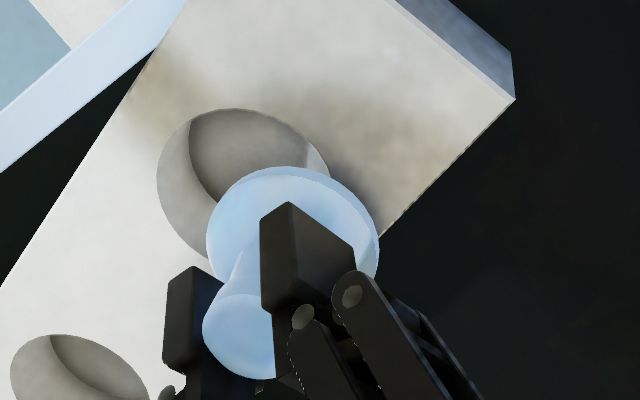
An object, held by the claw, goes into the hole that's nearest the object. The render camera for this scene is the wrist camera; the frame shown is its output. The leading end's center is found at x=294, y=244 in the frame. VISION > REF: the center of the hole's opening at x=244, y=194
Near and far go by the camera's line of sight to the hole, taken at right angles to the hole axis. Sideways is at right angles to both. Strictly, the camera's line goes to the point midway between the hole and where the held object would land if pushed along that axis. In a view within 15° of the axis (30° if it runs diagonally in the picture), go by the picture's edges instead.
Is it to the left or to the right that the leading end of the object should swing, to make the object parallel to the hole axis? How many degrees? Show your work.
Leading end at x=294, y=244
30 mm back along its center line: x=254, y=330
If it were straight, that would be at x=257, y=334
The difference has a component of 3.4 px to the left
At about 5.82 px/mm, that's 3.4 / 5.82 = 0.6 mm
Its back end leans asin(0.6 / 30) = 1° that way, so its leading end points to the right
So: Left, 1°
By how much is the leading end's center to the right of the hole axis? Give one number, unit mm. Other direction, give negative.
+13.6
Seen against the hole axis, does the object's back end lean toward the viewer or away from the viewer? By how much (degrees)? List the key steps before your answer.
If it were straight, the object would be seen about 34° from end-on
It's seen about 33° from end-on
Its back end leans 34 - 33 = 1° toward the viewer, so its leading end points away from the viewer
So: Toward, 1°
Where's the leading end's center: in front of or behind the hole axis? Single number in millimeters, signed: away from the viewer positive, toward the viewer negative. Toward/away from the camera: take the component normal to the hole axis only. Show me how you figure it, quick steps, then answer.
Leading end at x=294, y=244, hole at x=244, y=194
Gap along the axis ≈ 0.8 mm
Pushed straight in, it lands at x=294, y=242
Its miss has a component of 20.4 px away from the viewer
Scale that way ≈ 4.12 px/mm
Offset = 20.4 / 4.12 = 5.0 mm
So: +5.0
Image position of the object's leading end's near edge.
x=329, y=176
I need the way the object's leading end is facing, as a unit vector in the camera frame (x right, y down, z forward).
[0.20, -0.44, 0.87]
